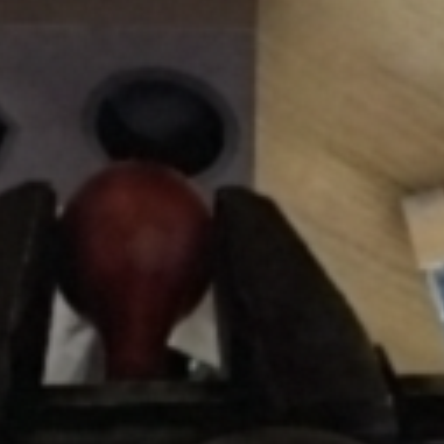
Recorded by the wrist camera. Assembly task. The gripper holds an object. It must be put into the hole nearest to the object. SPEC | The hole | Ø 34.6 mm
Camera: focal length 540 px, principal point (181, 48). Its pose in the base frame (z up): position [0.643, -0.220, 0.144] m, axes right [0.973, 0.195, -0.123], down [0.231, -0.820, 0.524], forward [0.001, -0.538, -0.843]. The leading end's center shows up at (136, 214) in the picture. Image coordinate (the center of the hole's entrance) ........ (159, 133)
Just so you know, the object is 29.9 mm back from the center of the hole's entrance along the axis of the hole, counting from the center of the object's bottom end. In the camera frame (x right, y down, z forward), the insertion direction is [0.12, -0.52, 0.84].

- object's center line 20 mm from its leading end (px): (135, 288)
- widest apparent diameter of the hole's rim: 131 px
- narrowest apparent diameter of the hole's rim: 99 px
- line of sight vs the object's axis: 40 degrees
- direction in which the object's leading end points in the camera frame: [-0.07, -0.38, 0.92]
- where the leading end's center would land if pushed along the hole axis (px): (158, 124)
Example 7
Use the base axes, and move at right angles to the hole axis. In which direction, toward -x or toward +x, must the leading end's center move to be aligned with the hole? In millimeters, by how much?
0.6 mm +x
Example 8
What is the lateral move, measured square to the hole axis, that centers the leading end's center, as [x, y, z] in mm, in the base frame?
[0.6, -3.0, 0.0]
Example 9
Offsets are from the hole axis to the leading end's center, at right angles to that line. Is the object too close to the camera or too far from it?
Too close
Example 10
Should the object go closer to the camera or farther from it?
Farther
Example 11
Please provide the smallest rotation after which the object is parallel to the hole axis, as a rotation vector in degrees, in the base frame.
[11, -9, 0]
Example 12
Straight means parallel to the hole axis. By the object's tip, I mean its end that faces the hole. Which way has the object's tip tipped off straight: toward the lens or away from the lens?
Away from the lens, by 11°.
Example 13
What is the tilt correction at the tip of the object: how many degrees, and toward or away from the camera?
11° toward the camera
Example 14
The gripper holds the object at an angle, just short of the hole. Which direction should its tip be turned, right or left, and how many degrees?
Right, 9 degrees
